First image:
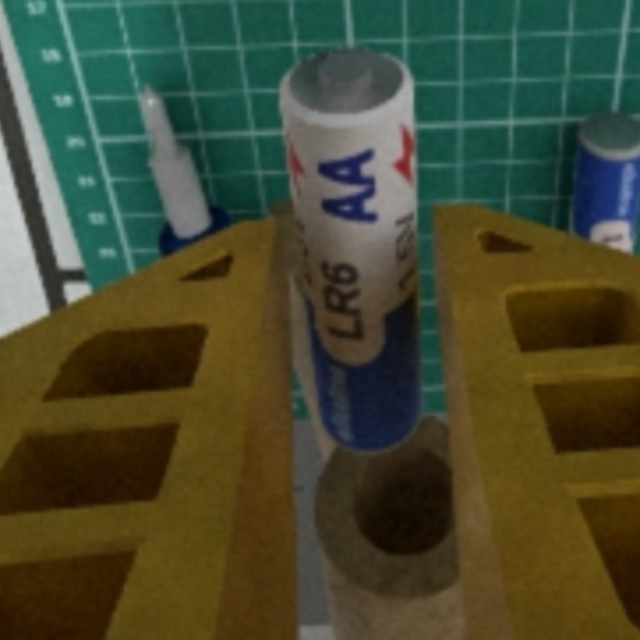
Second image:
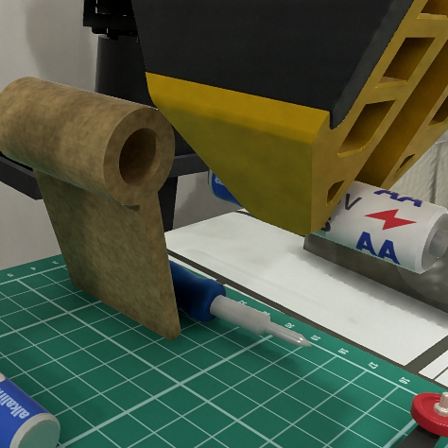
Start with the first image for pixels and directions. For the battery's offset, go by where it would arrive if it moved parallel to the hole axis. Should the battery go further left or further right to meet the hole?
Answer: right
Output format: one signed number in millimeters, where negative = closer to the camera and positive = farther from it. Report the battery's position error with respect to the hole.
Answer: -2
